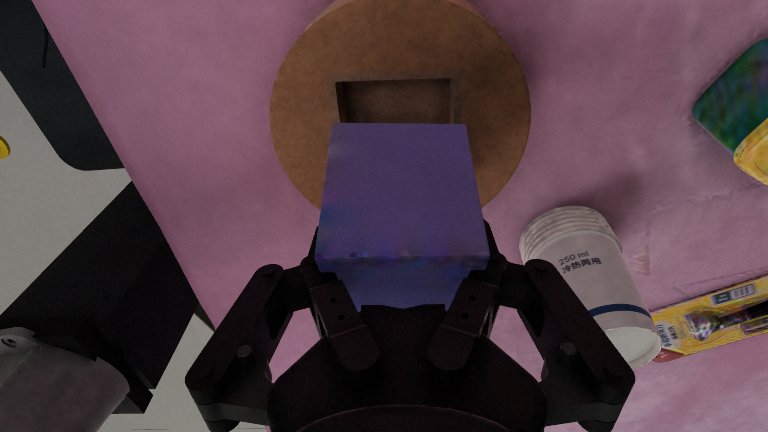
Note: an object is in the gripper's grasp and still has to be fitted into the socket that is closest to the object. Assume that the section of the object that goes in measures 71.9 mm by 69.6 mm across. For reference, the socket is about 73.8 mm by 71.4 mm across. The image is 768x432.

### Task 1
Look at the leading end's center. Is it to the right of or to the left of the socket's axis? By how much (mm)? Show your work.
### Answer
Leading end at [399, 172], socket at [398, 138]
Gap along the axis ≈ 33.8 mm
Pushed straight in, it lands at [399, 144]
Its miss has a component of 0.9 px to the right
Scale that way ≈ 1.59 px/mm
Offset = 0.9 / 1.59 = 0.6 mm
So: right, 0.6 mm

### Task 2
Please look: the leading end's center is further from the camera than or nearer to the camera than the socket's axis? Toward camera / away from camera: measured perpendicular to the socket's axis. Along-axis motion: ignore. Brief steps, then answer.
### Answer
Leading end at [399, 172], socket at [398, 138]
Gap along the axis ≈ 33.8 mm
Pushed straight in, it lands at [399, 144]
Its miss has a component of 5.7 px further from the camera
Scale that way ≈ 1.43 px/mm
Offset = 5.7 / 1.43 = 4.0 mm
So: further

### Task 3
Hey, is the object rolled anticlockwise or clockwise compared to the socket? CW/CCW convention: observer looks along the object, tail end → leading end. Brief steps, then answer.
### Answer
Across its leading end, its midline runs from [338, 171] to [460, 172]
Matched to the socket, that would run from [338, 174] to [460, 170]
So it's rolled about 3° clockwise
So: clockwise

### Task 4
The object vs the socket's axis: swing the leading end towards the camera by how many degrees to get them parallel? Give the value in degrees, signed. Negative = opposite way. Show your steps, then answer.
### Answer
Leading end at [399, 172]
50 mm back along its center line: [400, 246]
If it were straight, that would be at [398, 228]
The difference has a component of 20.1 px further from the camera
At about 1.58 px/mm, that's 20.1 / 1.58 = 12.7 mm
Its tail end leans asin(12.7 / 50) = 15° that way, so its leading end points nearer to the camera
So: -15

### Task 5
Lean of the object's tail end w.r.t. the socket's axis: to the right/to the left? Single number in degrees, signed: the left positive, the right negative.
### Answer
-1

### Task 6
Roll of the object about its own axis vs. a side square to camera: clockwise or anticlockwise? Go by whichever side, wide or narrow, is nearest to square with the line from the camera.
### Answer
clockwise
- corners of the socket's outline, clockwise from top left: [334, 81], [459, 77], [451, 186], [347, 188]
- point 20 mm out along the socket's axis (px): [398, 154]
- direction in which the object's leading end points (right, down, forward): [0.01, -0.80, 0.60]
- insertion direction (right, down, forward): [0.03, -0.62, 0.79]
